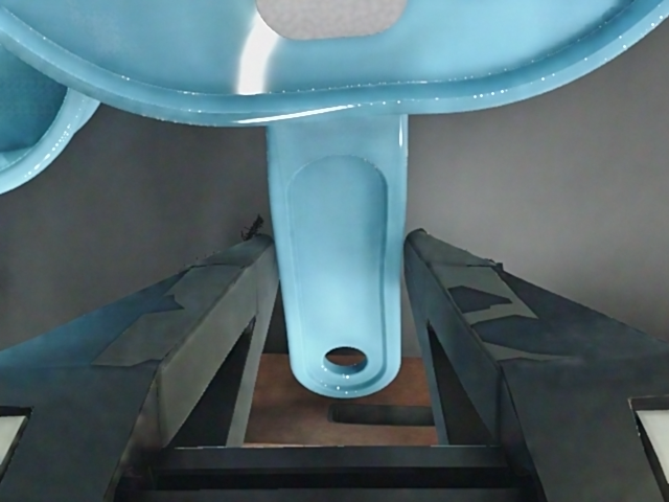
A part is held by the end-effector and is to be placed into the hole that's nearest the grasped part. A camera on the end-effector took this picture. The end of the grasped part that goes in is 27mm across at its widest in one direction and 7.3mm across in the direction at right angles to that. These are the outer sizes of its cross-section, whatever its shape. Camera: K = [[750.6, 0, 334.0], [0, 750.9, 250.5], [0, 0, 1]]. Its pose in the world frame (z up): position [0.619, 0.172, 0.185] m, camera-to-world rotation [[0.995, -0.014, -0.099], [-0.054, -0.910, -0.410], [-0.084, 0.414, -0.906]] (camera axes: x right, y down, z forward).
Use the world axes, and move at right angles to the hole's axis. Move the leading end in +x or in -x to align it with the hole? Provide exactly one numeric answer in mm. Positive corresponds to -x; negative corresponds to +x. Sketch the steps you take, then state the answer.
Move right ≈ 10.5 mm, along [1.00, -0.03, -0.05]
Move away from the camera ≈ -3.3 mm, along [-0.05, 0.00, -1.00]
x: 10.5 × 1.0 + -3.3 × -0.05 = 10.7 mm
Answer: -10.7
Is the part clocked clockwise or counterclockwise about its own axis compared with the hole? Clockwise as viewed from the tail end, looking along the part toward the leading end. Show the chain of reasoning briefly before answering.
Across its leading end, its midline runs from [321, 388] to [368, 388]
Matched to the hole, that would run from [321, 387] to [368, 390]
So it's rolled about 4° counterclockwise
Answer: Counterclockwise
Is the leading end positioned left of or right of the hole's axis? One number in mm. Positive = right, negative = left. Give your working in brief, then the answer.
Leading end at [345, 388], hole at [386, 415]
Gap along the axis ≈ 5.8 mm
Pushed straight in, it lands at [345, 407]
Its miss has a component of 41.0 px left
Scale that way ≈ 3.89 px/mm
Offset = 41.0 / 3.89 = 10.5 mm
Answer: -10.5
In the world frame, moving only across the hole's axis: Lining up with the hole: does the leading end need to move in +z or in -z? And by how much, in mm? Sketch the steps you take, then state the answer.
Move right ≈ 10.5 mm, along [1.00, -0.03, -0.05]
Move away from the camera ≈ -3.3 mm, along [-0.05, 0.00, -1.00]
z: 10.5 × -0.05 + -3.3 × -1.0 = 2.8 mm
Answer: 2.8 mm +z
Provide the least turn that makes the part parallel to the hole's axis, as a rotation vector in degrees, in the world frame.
[-20, 0, 2]
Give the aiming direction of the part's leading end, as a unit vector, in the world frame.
[-0.06, -0.94, -0.34]
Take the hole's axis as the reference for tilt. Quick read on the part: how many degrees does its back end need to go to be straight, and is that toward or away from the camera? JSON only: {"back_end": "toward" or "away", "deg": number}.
{"back_end": "away", "deg": 20}
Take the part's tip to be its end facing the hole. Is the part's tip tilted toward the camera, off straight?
No.
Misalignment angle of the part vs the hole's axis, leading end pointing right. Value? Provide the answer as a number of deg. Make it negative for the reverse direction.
-1
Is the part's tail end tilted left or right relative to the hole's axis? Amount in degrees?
1° right
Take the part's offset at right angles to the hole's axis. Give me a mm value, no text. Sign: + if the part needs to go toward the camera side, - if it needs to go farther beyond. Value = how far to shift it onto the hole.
3.3
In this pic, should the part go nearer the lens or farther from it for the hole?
Nearer
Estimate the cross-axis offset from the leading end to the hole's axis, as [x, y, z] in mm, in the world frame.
[10.7, -0.3, 2.7]
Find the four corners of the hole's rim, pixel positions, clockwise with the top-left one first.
[334, 404], [441, 407], [442, 426], [331, 423]
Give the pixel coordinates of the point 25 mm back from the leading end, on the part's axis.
[344, 325]
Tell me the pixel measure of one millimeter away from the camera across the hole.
2.4
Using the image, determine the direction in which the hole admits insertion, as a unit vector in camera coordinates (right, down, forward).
[0.03, 0.91, 0.41]
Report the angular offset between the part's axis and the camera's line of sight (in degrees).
35
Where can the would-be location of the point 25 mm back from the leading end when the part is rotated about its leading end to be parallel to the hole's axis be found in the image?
[342, 302]
